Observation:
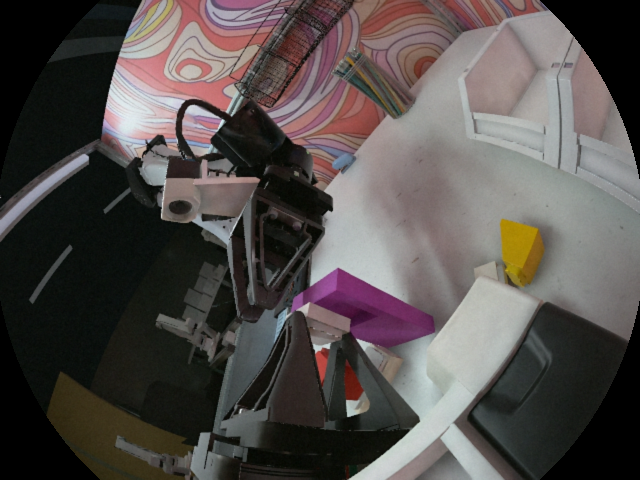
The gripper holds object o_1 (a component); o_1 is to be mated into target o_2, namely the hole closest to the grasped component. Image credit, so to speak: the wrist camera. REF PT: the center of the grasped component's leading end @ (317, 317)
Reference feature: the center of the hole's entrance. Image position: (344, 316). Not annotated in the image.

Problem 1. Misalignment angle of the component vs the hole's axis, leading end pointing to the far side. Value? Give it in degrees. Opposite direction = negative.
0
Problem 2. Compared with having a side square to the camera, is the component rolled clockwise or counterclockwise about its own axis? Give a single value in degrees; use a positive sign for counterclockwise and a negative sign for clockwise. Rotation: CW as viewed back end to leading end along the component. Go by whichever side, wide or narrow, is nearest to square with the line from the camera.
-30
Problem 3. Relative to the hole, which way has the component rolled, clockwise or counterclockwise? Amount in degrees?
1° counterclockwise
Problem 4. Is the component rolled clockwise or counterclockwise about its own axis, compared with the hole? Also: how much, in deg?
1° counterclockwise
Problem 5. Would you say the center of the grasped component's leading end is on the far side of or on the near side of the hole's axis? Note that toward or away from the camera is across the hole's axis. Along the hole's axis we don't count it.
near side
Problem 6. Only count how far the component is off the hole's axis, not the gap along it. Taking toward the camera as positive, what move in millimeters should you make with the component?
-4.4 mm
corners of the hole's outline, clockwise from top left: (311, 315), (341, 300), (378, 316), (346, 328)
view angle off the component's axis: 66°
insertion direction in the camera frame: [0.11, -0.72, 0.69]
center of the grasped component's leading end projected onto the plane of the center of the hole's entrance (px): (318, 311)
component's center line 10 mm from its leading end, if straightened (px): (315, 331)
